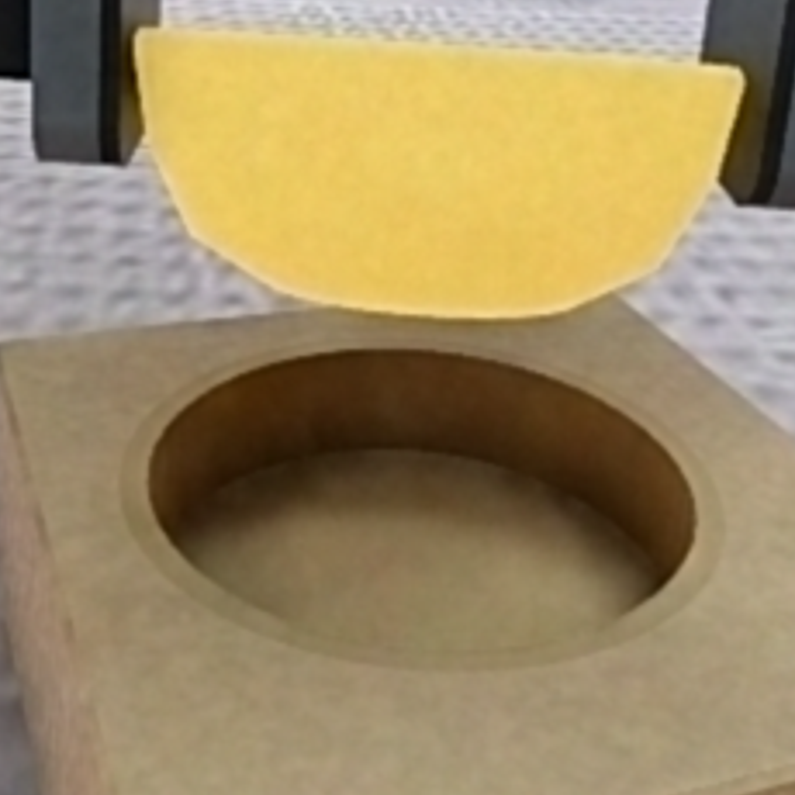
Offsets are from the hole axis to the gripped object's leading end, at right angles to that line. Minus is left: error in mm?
-1 mm
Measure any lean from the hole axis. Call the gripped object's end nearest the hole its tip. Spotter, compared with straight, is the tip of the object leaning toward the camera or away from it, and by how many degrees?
Toward the camera, 15°
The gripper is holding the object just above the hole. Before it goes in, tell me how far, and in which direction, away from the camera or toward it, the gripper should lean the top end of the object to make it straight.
15 degrees, toward the camera
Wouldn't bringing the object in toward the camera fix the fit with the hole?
No
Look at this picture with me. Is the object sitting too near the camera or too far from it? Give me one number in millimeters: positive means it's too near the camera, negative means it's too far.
+2 mm
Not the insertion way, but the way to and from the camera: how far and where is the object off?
2 mm too close to the camera
